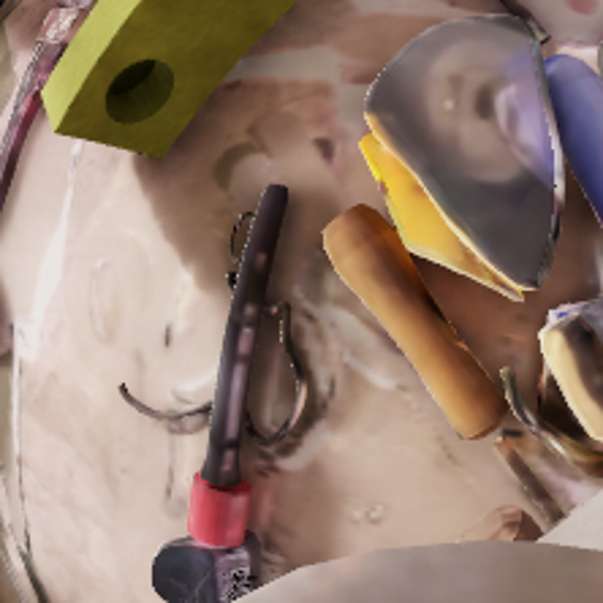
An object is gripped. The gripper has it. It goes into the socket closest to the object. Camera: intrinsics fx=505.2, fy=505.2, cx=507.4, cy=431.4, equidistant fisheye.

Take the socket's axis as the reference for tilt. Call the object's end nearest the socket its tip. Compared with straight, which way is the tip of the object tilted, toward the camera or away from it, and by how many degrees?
Toward the camera, 16°
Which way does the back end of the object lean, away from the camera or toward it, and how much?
Away from the camera, 16 degrees.
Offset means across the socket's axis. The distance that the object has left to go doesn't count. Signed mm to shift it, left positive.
7.0 mm
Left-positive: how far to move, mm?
7.0 mm
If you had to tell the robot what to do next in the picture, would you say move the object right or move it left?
I'd say move it left.
